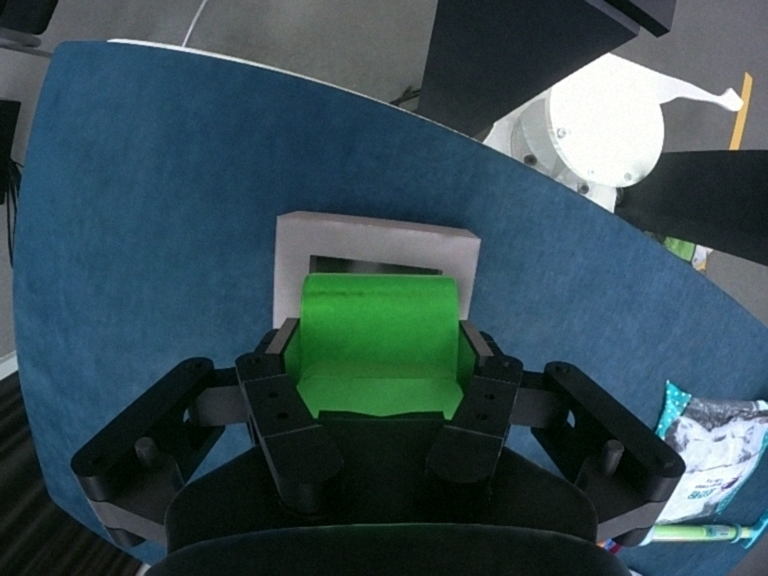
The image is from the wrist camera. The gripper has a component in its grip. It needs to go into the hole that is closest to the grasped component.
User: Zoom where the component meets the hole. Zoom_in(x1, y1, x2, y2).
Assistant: zoom_in(270, 210, 530, 470)
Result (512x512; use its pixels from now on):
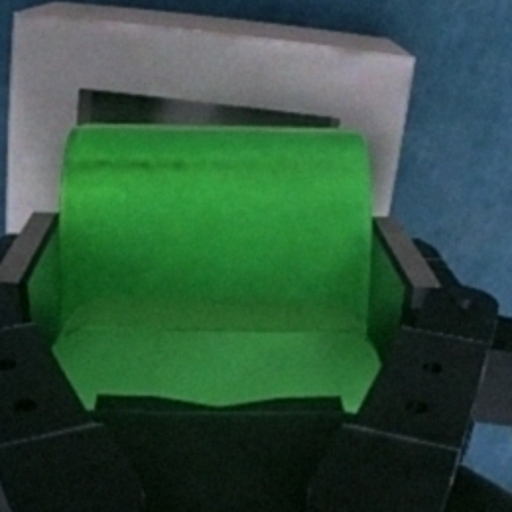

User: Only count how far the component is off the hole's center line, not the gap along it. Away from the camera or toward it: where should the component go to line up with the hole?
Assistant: Toward it

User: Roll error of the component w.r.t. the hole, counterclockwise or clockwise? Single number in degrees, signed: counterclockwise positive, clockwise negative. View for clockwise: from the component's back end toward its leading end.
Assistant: 5.2

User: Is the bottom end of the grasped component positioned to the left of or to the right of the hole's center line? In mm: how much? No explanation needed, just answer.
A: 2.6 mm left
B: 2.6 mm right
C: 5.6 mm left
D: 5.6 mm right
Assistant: D

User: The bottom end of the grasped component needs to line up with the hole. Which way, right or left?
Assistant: Left

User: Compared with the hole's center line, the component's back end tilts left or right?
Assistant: Right

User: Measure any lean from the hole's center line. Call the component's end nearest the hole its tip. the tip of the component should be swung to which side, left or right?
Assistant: right

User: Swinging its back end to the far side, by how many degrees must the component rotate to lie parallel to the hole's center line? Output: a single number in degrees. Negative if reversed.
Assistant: 11.3
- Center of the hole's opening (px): (195, 226)
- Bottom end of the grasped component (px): (213, 253)
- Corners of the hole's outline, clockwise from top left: (78, 87), (340, 118), (302, 348), (68, 319)
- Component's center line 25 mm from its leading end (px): (214, 278)
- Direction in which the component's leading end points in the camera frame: [-0.02, -0.08, 1.00]
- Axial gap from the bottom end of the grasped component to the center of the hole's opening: 9.8 mm
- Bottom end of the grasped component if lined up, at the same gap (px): (192, 240)
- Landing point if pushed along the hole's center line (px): (215, 238)
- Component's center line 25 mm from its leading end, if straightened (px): (206, 298)
